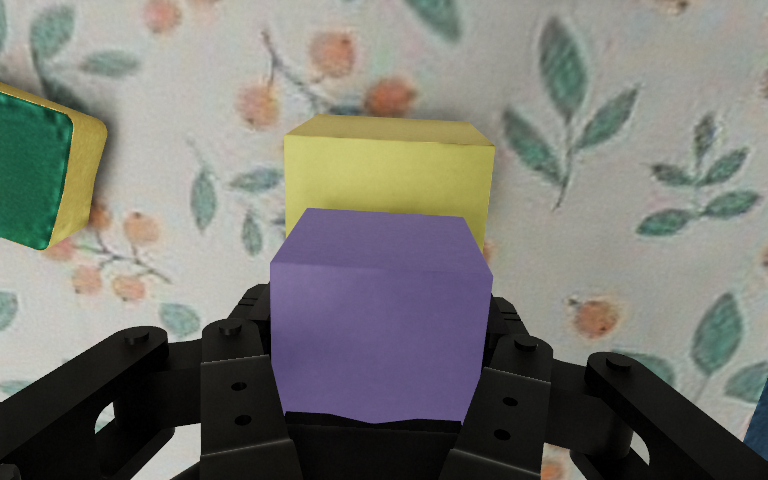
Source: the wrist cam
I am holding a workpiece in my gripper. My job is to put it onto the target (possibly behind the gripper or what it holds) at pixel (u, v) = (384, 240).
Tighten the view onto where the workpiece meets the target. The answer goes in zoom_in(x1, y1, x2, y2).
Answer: zoom_in(160, 40, 600, 480)
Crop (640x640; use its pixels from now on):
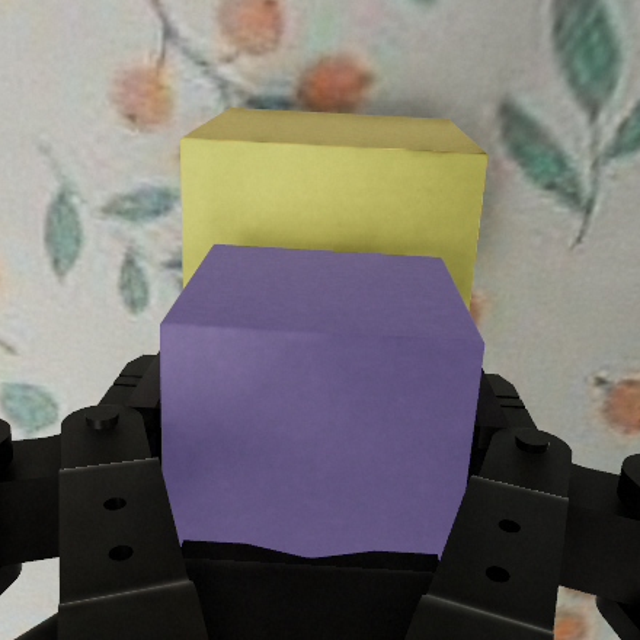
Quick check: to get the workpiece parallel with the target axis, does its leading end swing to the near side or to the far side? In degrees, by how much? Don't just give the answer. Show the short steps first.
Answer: If it were straight, the workpiece would be seen about 25° from end-on
It's seen about 23° from end-on
Its back end leans 25 - 23 = 2° to the near side, so its leading end points to the far side
Answer: near side, 2°
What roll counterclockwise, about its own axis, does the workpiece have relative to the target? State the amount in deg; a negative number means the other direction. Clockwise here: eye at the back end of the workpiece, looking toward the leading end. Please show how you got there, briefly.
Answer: Across its leading end, its midline runs from [211, 349] to [430, 362]
Matched to the target, that would run from [211, 350] to [430, 361]
So it's rolled about 0°
Answer: 0
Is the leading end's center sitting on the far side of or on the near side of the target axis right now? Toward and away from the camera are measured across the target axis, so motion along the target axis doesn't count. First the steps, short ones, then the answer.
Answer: Leading end at [321, 356], target at [326, 291]
Gap along the axis ≈ 14.2 mm
Pushed straight on, it lands at [323, 332]
Its miss has a component of 41.2 px to the far side
Scale that way ≈ 3.82 px/mm
Offset = 41.2 / 3.82 = 10.8 mm
Answer: far side
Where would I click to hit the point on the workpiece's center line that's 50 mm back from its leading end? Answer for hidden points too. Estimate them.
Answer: [314, 476]
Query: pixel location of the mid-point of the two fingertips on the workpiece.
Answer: [319, 391]
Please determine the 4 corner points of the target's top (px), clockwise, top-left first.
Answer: [178, 136], [489, 152], [456, 427], [183, 411]
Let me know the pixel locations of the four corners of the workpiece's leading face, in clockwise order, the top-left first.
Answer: [212, 243], [442, 256], [420, 459], [210, 447]
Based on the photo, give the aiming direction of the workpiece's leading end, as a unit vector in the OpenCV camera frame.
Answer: [0.02, -0.31, 0.95]
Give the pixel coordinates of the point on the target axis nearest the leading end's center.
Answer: [323, 312]
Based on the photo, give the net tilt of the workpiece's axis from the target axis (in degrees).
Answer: 2°
